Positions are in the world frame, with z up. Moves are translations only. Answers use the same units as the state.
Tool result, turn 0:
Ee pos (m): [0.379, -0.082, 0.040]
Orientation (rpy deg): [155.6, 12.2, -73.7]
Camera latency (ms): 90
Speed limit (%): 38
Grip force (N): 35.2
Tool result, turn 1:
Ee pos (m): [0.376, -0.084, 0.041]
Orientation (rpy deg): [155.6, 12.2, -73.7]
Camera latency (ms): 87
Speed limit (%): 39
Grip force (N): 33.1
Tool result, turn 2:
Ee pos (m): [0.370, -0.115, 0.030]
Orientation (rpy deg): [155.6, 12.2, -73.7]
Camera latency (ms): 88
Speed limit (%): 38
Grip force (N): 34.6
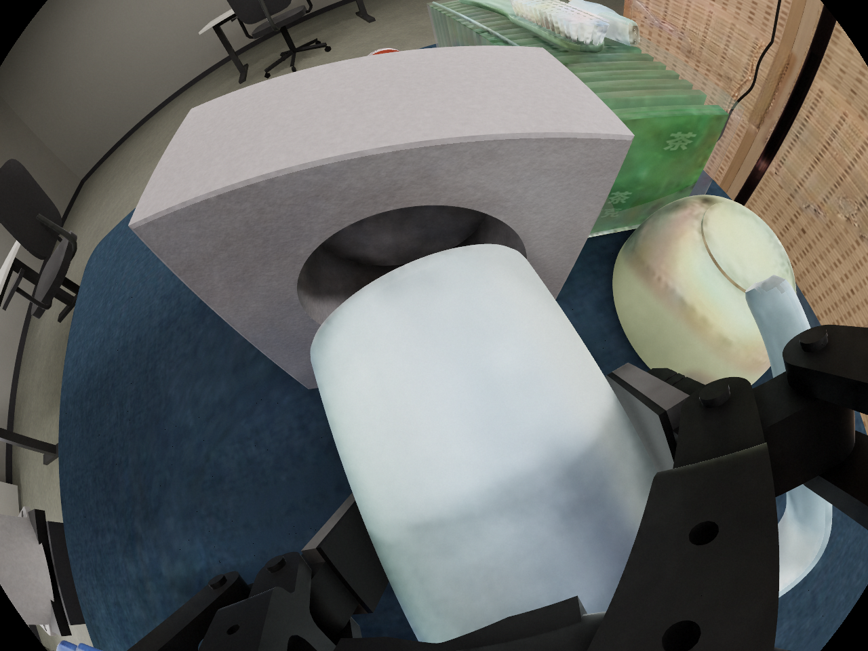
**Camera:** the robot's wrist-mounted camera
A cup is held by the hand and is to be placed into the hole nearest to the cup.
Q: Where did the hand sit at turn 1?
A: [0.376, -0.084, 0.041]
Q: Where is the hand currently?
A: [0.370, -0.115, 0.030]
